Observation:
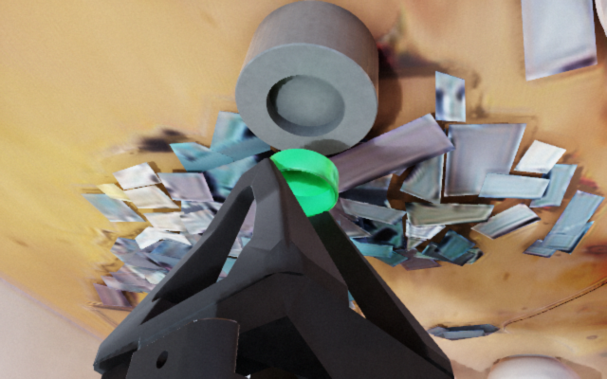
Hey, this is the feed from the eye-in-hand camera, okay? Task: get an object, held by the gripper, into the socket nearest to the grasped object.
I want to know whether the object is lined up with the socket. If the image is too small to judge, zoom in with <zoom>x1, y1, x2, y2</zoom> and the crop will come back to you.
<zoom>240, 30, 440, 230</zoom>
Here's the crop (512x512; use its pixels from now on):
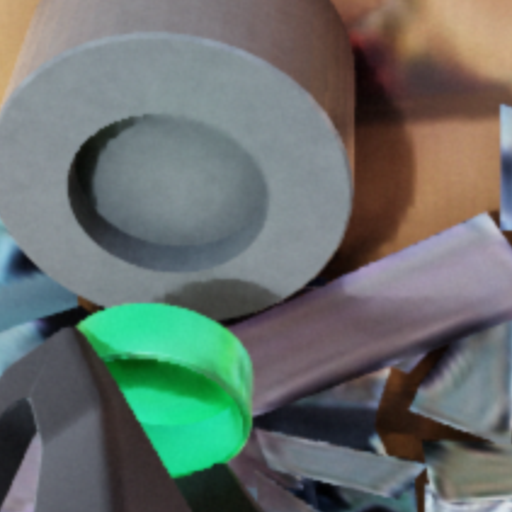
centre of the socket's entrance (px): [167, 199]
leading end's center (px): [158, 364]
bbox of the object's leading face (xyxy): [63, 297, 253, 423]
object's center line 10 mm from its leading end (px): [150, 415]
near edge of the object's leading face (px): [170, 299]
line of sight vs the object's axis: 50 degrees
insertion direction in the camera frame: [0.12, -0.78, 0.61]
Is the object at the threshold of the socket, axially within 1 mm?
no
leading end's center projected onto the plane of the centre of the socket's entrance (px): [173, 273]
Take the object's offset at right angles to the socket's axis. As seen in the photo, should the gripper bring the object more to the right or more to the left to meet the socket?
It should bring it more to the left.
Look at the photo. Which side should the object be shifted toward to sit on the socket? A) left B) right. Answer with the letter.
A
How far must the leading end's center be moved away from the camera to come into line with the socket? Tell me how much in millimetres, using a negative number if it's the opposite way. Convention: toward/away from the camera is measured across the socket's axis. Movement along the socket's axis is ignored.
-15.5
